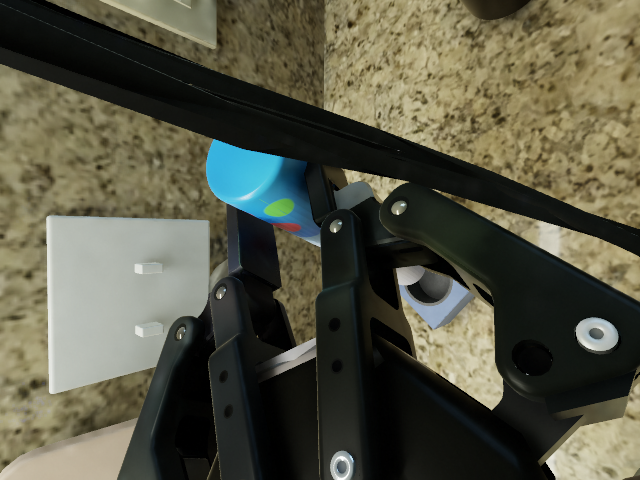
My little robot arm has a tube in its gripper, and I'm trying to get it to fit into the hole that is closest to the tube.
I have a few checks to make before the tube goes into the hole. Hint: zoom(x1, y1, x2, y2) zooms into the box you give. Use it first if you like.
zoom(340, 170, 470, 300)
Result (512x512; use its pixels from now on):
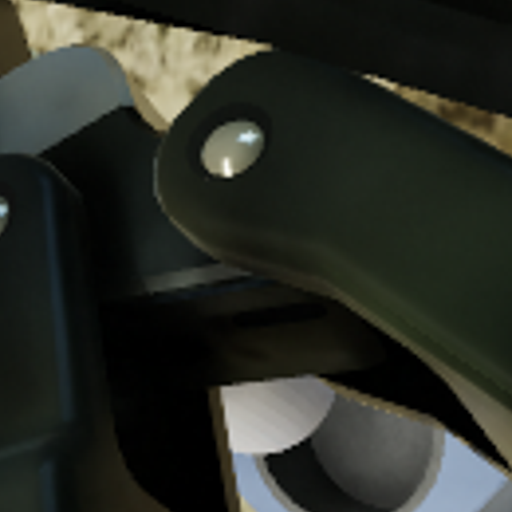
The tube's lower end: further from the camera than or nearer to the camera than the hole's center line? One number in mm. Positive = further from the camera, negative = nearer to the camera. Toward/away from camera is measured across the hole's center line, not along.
12
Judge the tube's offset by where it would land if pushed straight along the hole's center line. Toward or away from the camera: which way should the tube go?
Toward the camera
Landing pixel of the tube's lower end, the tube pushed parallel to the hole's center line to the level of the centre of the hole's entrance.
(280, 373)
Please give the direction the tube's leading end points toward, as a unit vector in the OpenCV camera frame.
[0.46, 0.22, 0.86]
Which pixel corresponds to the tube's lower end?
(258, 375)
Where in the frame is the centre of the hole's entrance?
(341, 430)
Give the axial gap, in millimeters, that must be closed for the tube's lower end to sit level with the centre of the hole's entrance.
10 mm
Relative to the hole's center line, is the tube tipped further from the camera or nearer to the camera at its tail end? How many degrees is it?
Nearer, 17°
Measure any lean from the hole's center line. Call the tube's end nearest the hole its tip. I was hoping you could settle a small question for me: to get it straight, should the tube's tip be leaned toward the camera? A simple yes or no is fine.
Yes
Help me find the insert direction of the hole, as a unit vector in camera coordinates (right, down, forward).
[0.68, -0.01, 0.74]
